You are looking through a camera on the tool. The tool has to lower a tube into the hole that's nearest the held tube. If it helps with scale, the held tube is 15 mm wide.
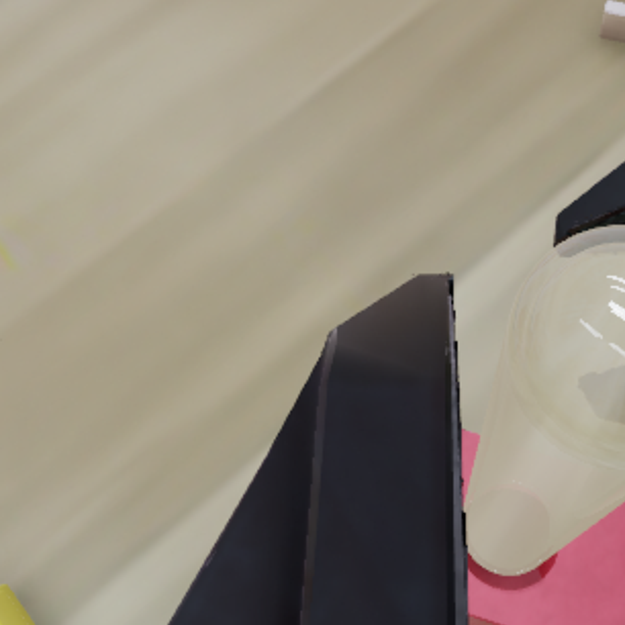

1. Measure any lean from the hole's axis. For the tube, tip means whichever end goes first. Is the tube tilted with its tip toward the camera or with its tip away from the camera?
It's tilted 13° with its tip away from the camera.

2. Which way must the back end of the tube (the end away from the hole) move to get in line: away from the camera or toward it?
Away from the camera
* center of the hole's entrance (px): [508, 538]
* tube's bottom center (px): [508, 525]
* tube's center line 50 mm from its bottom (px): [527, 496]
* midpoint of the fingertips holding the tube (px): [572, 248]
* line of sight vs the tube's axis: 5°
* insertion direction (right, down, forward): [0.01, 0.54, 0.84]
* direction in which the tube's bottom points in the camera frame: [0.04, 0.33, 0.94]
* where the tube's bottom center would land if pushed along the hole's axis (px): [506, 534]
